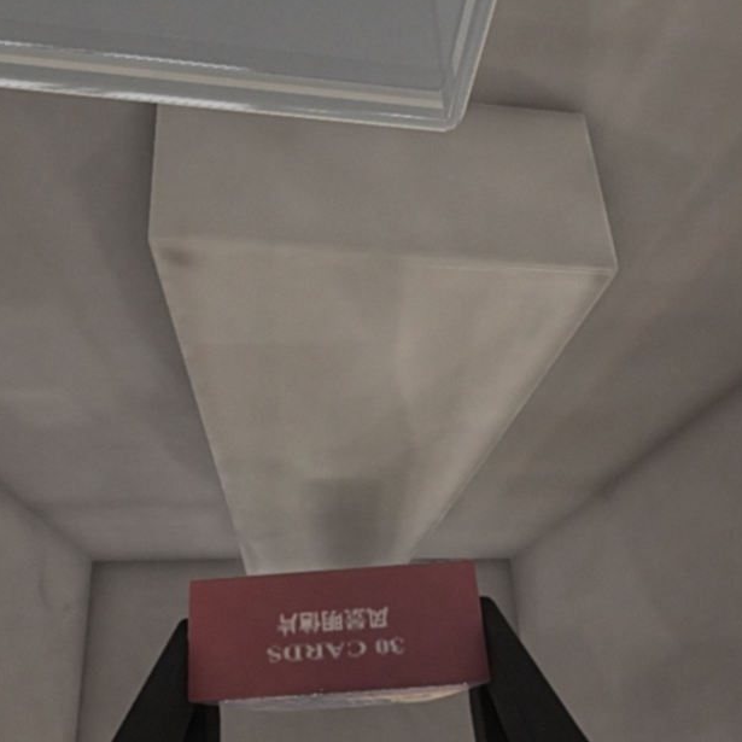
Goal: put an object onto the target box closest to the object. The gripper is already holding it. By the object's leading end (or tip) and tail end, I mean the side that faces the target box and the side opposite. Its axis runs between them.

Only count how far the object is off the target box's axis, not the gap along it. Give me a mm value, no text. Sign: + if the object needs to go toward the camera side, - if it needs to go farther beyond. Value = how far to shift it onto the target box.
9.7
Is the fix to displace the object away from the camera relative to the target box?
No
